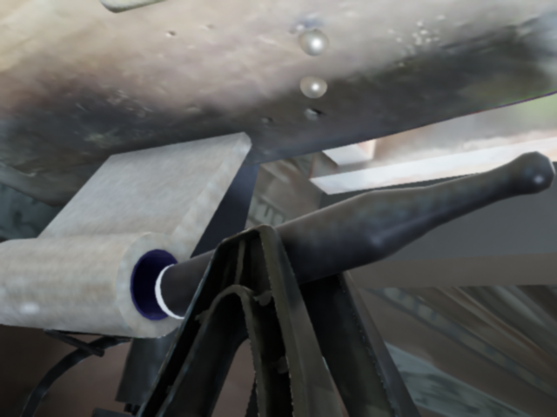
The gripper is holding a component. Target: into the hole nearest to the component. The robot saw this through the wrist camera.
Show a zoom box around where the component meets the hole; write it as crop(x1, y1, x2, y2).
crop(90, 160, 340, 410)
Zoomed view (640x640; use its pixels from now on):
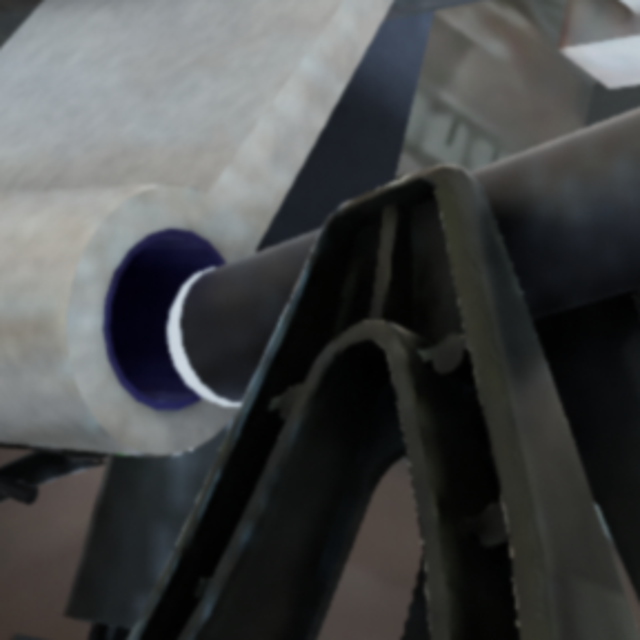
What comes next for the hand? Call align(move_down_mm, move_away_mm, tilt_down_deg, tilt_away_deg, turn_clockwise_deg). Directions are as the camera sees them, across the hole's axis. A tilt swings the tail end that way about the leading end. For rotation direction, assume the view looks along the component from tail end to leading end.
align(-2.1, -0.6, 14, 4, 0)
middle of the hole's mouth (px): (174,319)
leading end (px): (209,342)
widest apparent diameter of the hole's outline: 165 px
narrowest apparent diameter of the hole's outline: 122 px
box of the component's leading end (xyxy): [158, 280, 258, 406]
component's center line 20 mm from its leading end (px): (361,291)
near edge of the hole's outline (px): (109,316)
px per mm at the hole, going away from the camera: 7.8
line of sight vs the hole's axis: 43°
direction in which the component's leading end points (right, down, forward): [-0.75, 0.30, 0.58]
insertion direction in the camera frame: [-0.81, 0.06, 0.58]
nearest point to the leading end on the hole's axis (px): (206,319)
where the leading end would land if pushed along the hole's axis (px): (177,341)
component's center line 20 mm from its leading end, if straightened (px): (374,347)
